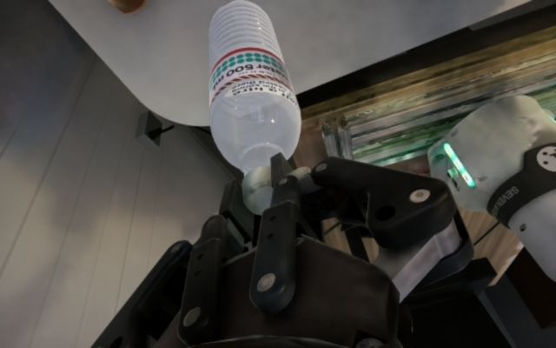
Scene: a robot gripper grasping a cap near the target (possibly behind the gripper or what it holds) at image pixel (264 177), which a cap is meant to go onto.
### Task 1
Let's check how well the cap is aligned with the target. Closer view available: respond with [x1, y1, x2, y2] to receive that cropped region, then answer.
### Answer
[210, 150, 310, 250]
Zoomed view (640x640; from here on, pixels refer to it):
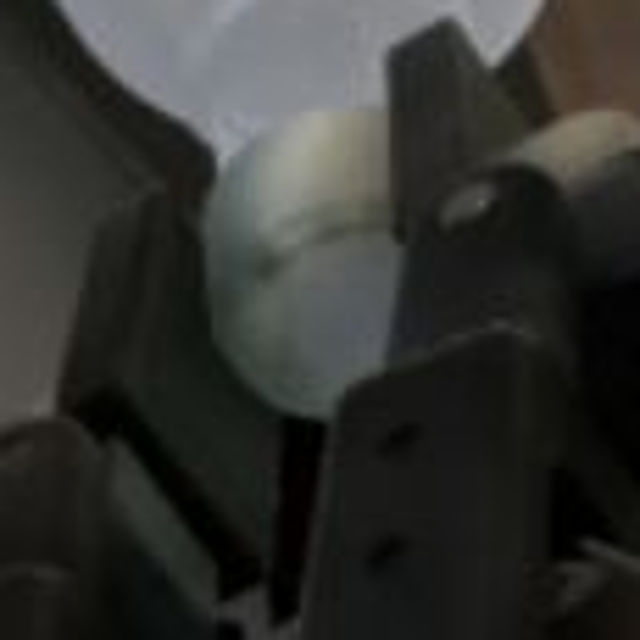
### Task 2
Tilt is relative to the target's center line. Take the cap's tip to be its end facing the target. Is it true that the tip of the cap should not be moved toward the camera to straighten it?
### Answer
No
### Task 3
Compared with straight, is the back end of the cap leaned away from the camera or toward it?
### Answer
Toward the camera
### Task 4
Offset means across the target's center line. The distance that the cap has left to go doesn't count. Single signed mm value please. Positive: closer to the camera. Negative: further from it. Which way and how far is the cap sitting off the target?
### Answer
-2.0
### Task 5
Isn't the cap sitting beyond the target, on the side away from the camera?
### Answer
Yes
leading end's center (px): (349, 219)
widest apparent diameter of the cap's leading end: 292 px
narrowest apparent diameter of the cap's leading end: 216 px
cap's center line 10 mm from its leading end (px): (363, 293)
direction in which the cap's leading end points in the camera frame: [-0.16, -0.63, 0.76]
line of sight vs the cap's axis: 42°
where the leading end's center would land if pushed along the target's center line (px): (345, 194)
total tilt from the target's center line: 10°
